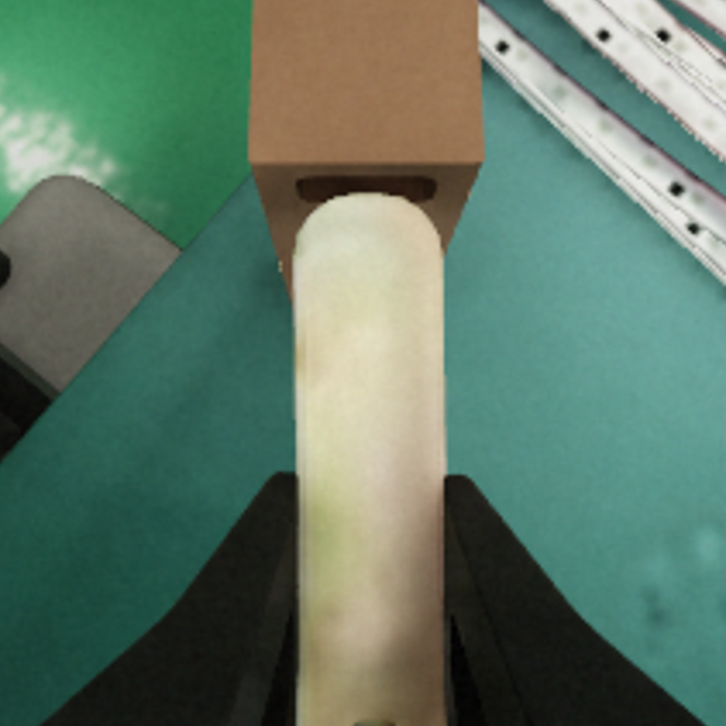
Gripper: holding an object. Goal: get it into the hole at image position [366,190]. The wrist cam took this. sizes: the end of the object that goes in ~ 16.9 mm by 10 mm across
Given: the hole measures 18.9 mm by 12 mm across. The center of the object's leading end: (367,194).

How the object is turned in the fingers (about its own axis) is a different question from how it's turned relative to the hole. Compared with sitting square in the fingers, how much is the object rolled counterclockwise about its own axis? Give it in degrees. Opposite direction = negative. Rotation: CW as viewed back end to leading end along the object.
-2
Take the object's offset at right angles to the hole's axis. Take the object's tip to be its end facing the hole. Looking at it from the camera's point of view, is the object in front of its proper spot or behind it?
front
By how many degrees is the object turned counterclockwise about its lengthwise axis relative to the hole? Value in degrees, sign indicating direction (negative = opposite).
-2
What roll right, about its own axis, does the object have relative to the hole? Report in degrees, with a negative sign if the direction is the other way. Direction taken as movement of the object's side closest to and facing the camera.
+2
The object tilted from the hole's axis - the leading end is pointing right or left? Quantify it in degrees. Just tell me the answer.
0°
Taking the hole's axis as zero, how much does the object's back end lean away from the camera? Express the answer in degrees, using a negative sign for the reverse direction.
+15
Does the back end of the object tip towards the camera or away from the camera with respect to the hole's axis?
away
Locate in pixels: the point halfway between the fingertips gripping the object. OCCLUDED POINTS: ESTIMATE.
(369,514)
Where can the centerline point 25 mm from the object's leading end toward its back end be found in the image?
(368,412)
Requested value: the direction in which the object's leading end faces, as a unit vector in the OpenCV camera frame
[0.00, -1.00, 0.05]
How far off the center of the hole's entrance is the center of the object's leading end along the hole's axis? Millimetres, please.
6 mm
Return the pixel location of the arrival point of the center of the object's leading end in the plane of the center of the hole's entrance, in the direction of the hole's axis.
(366,142)
